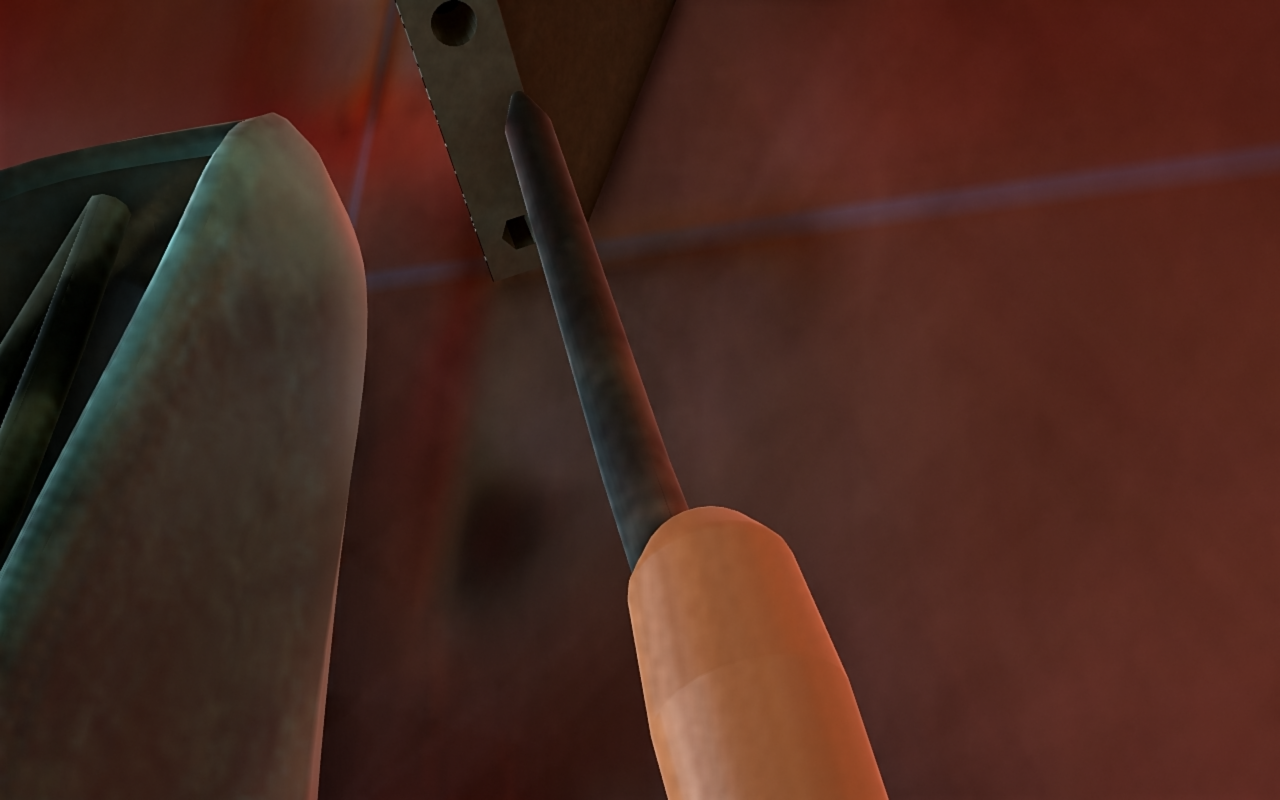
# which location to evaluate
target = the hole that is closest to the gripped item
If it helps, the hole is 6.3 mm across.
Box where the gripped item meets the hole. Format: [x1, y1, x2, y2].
[330, 0, 630, 300]
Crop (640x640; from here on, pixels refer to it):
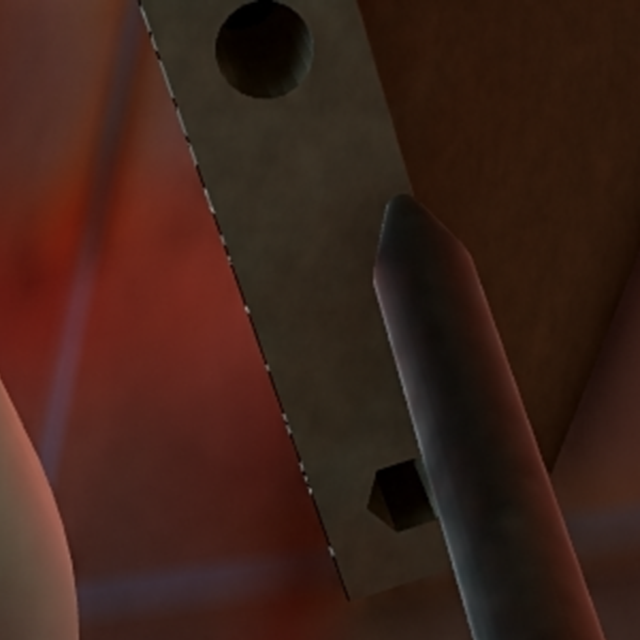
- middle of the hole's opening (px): (264, 50)
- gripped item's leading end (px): (403, 209)
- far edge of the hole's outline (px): (285, 95)
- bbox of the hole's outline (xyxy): [215, 0, 313, 98]
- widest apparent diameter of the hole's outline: 99 px
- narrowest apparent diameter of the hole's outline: 97 px
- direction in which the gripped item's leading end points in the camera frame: [-0.21, -0.66, 0.73]
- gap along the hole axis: 23.5 mm
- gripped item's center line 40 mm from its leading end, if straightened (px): (566, 539)
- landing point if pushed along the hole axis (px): (338, 77)
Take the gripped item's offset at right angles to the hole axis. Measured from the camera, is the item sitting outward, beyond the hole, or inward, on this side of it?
Outward
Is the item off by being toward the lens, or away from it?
Away from the lens, 3.5 mm.
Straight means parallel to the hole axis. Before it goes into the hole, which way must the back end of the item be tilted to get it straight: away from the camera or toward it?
The back end must be tilted 4.0° toward the camera.
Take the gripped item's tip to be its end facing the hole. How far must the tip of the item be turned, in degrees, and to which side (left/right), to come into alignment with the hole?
4.8 degrees, left
